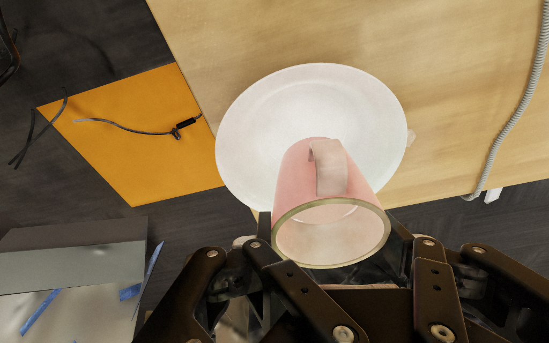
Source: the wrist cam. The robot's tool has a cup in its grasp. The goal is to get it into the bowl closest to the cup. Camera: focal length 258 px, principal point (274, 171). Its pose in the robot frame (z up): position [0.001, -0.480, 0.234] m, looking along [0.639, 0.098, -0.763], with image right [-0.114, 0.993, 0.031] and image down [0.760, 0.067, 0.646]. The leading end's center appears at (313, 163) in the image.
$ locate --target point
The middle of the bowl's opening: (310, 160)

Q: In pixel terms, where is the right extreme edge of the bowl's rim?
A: (404, 138)
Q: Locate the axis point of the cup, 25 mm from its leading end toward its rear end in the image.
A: (318, 186)
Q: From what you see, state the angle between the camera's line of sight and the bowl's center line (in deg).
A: 39 degrees
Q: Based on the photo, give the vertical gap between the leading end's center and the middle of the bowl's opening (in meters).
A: 0.0221 m
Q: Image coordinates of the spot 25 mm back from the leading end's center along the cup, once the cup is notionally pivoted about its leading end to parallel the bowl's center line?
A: (319, 186)
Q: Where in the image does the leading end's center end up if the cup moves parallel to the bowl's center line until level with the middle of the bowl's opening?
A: (309, 146)
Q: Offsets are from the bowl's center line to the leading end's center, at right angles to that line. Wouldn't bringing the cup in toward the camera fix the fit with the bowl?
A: No
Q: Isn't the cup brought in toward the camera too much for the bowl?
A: Yes
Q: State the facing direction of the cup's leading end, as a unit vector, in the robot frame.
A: [-0.03, 0.01, -1.00]
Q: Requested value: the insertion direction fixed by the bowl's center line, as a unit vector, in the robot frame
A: [0.00, 0.00, -1.00]
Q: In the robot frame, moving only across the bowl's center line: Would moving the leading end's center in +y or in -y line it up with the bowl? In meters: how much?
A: +y, 0.0030 m
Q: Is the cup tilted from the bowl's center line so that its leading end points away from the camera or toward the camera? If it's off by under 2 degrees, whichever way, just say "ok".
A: ok
